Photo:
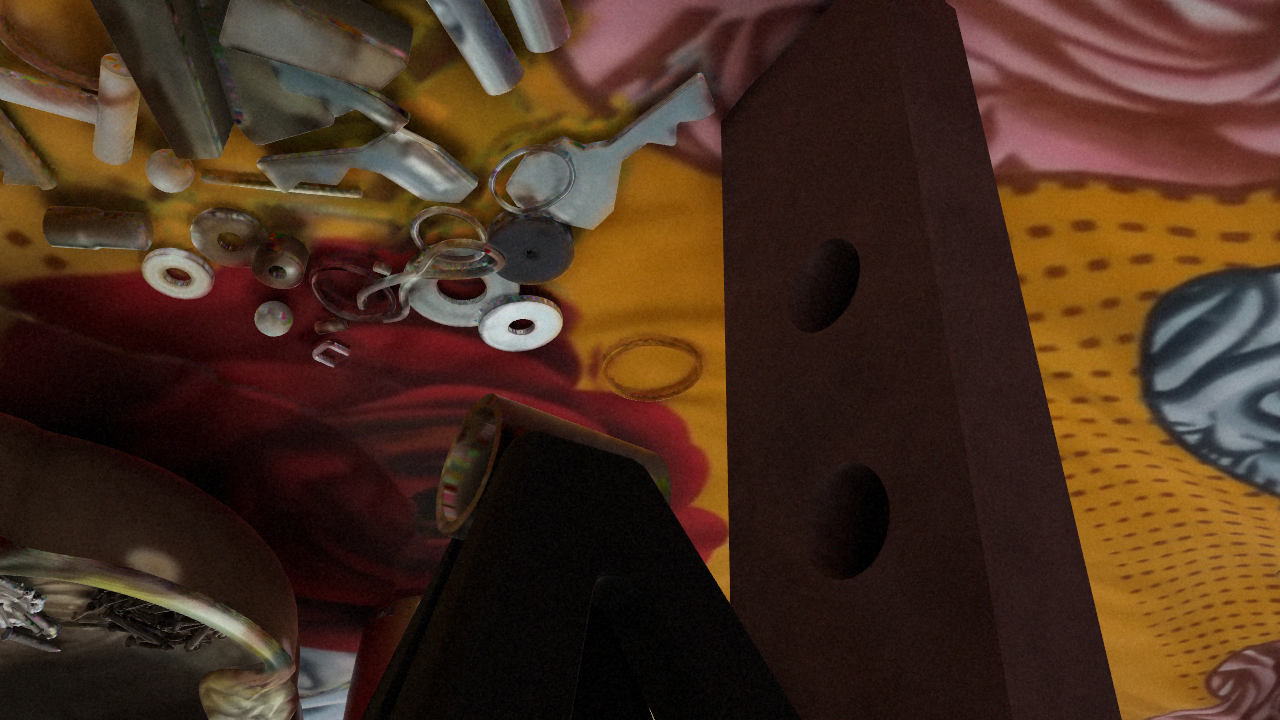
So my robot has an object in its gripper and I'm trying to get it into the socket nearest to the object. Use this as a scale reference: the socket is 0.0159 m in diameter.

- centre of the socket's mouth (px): (843, 519)
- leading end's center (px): (632, 515)
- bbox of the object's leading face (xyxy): [596, 451, 671, 581]
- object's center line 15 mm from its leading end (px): (511, 476)
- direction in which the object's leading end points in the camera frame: [0.82, 0.35, 0.45]
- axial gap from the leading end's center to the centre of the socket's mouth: 34.0 mm
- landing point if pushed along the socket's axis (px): (850, 568)
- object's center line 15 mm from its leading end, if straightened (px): (509, 485)
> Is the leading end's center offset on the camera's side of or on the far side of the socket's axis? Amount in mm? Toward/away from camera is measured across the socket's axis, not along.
camera's side, 3.2 mm
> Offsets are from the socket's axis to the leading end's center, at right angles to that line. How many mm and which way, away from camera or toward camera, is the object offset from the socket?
3.2 mm toward the camera.
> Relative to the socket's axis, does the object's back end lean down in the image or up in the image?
up
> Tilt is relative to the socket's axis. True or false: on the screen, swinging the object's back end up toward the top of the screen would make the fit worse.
True
